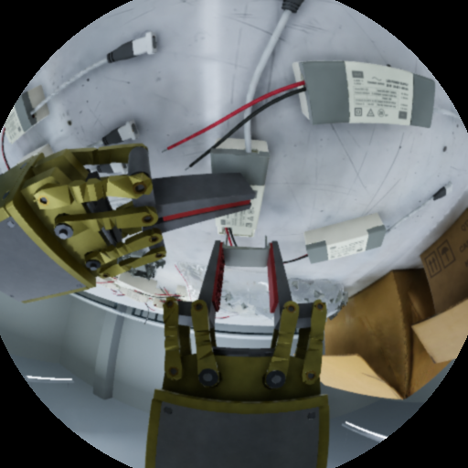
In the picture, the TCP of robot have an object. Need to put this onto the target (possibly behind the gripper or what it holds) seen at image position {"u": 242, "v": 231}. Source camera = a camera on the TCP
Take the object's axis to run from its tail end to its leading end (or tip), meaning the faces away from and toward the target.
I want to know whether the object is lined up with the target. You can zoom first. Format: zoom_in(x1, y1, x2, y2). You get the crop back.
zoom_in(190, 190, 290, 290)
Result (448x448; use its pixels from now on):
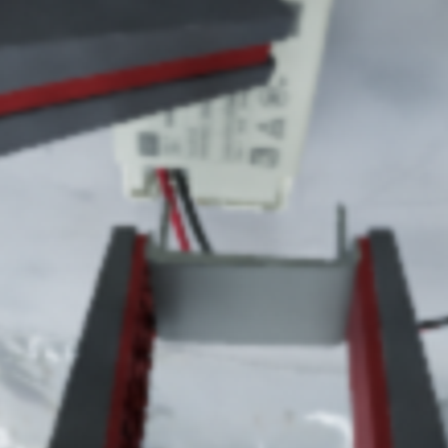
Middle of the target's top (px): [234, 184]
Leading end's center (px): [253, 239]
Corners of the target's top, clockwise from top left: [189, 162], [282, 170], [276, 204], [188, 197]
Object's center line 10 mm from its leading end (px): [252, 276]
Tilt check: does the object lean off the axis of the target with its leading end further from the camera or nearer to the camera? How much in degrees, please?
10 deg further
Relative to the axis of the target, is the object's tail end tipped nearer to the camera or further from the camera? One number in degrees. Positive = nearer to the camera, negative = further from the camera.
+10
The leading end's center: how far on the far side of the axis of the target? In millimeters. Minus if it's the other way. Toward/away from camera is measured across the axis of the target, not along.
-3.3
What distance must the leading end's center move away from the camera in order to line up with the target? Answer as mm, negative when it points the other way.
+3.3
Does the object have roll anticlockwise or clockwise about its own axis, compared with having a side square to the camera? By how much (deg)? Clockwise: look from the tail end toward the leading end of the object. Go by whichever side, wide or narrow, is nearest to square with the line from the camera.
1 deg anticlockwise
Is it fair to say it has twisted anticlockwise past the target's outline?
Yes
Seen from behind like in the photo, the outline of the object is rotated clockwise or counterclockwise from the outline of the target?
counterclockwise
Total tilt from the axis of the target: 10 deg
